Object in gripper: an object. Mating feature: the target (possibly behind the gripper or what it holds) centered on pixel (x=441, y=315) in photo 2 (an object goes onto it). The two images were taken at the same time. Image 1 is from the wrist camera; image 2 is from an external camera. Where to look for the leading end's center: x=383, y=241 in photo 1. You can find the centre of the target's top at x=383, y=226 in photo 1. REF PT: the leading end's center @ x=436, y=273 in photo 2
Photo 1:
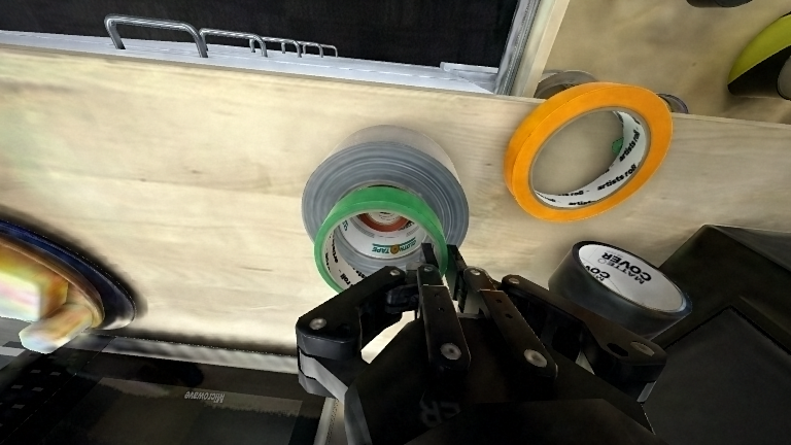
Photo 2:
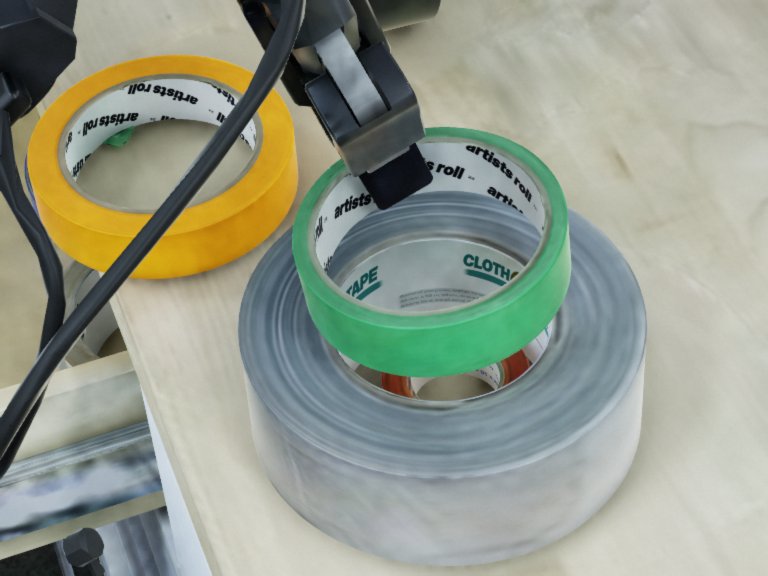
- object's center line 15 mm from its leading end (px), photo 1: x=381, y=253
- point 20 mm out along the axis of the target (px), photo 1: x=380, y=241
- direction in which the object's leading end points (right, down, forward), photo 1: [0.04, -0.50, 0.87]
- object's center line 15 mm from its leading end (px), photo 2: x=431, y=243
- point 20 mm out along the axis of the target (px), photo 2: x=440, y=275
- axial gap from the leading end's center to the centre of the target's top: 19 mm
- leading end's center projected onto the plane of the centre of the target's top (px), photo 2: x=437, y=311
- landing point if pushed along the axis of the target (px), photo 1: x=386, y=226
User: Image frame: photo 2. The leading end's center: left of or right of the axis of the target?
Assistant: left
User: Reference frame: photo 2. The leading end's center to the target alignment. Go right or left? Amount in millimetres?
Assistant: 1 mm right
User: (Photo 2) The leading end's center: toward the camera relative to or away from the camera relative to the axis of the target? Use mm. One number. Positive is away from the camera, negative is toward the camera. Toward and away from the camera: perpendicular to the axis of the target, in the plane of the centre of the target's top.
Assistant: 2
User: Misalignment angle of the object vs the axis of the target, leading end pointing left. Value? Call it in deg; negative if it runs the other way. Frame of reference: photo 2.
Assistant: -5
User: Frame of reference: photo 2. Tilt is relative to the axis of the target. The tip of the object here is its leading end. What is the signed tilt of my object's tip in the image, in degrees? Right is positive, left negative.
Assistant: 5°
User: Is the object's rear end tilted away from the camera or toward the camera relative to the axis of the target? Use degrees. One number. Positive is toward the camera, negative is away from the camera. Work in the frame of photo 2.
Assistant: 1
